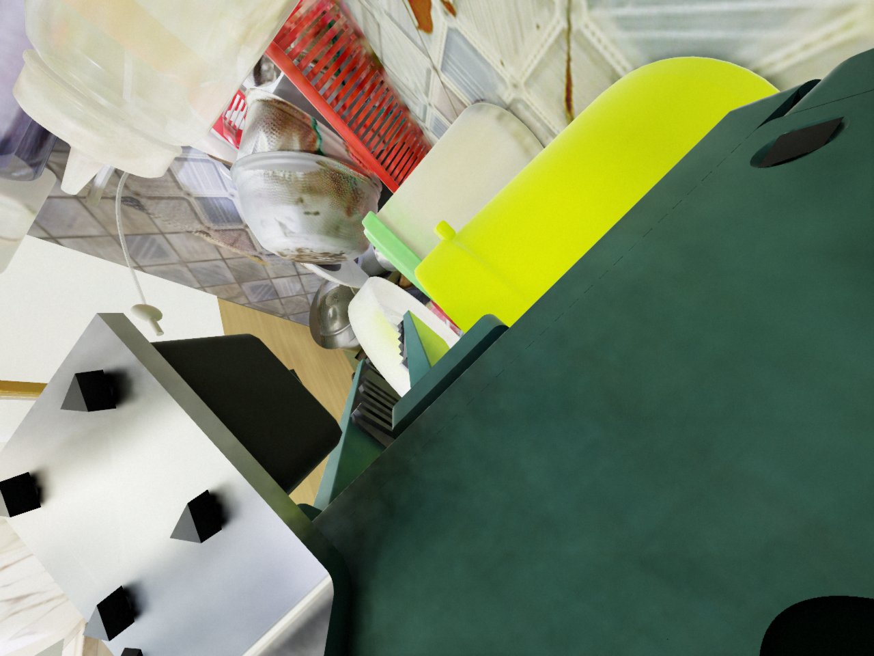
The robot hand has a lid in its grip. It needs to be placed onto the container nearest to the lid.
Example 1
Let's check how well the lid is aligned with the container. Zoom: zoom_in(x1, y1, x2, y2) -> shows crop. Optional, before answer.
zoom_in(380, 180, 700, 500)
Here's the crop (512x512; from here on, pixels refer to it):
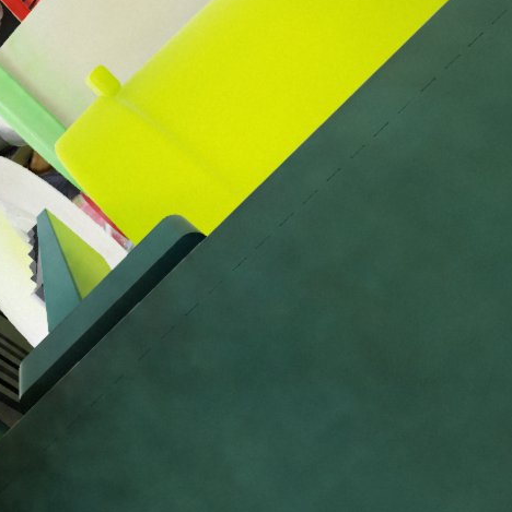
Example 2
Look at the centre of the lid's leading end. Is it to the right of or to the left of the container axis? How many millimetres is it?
Left, 15.9 mm
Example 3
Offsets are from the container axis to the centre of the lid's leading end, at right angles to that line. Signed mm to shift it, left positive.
-15.9 mm
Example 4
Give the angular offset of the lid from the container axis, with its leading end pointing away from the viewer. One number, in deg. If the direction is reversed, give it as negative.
0
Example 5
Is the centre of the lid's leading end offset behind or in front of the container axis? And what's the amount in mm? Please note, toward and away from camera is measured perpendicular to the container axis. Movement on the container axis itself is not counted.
Unclear from this view: probably between 11.0 mm in front and 10.0 mm behind. A closer look or another angle would help.
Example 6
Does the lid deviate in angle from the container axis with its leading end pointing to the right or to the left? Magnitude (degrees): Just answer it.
0°
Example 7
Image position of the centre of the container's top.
(173, 260)
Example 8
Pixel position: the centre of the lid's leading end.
(110, 265)
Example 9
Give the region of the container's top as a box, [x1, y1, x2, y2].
[53, 148, 305, 395]
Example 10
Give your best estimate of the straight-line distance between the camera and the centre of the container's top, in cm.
16.6 cm
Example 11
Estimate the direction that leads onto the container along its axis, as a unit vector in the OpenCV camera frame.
[0.68, -0.71, -0.16]
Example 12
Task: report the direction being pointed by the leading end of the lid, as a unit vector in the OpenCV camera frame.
[0.69, -0.71, -0.17]
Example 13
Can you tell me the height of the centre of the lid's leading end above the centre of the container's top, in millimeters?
19.1 mm
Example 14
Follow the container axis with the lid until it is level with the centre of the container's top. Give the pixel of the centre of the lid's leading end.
(144, 230)
